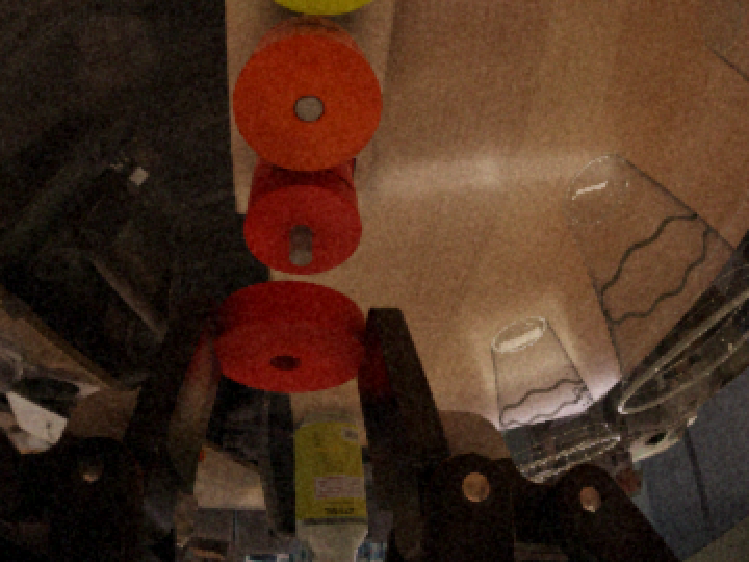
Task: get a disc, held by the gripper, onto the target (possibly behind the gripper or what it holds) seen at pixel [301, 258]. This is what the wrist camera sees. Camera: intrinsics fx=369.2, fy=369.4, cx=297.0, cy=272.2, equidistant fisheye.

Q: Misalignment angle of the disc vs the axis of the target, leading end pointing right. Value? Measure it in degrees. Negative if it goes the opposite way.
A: 1
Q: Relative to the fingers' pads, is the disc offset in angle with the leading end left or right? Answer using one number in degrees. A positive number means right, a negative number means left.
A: 0
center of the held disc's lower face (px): [289, 326]
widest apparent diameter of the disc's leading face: 150 px
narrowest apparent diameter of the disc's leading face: 81 px
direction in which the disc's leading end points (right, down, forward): [0.02, -0.76, 0.65]
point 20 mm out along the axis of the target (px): [300, 314]
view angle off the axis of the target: 45°
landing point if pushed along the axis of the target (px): [291, 258]
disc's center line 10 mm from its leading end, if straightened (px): [289, 362]
